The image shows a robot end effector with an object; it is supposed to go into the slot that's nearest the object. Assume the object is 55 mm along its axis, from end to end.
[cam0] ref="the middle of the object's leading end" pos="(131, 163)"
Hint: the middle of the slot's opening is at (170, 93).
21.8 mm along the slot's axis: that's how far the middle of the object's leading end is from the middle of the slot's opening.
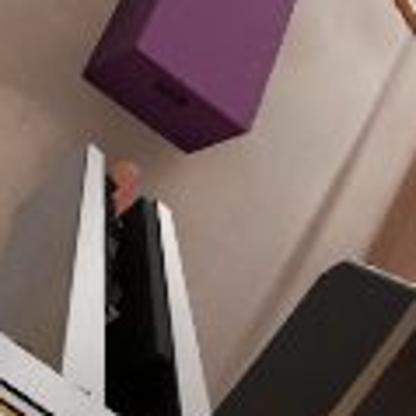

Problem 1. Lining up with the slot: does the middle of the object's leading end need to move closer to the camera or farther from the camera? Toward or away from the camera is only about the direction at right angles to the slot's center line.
farther

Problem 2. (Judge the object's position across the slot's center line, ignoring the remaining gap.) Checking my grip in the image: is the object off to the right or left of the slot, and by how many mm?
Left, 1.4 mm

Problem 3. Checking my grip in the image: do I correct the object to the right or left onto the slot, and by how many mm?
Right, 1.4 mm

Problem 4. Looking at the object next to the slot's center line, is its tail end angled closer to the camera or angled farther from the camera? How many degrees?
0°

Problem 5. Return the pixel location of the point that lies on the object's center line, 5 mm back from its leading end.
(121, 183)

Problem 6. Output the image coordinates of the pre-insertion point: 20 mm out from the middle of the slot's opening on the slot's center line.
(137, 169)

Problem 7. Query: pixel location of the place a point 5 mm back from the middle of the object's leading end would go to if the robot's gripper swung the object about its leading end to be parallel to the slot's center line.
(122, 183)

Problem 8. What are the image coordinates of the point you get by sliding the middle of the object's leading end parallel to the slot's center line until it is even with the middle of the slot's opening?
(168, 79)
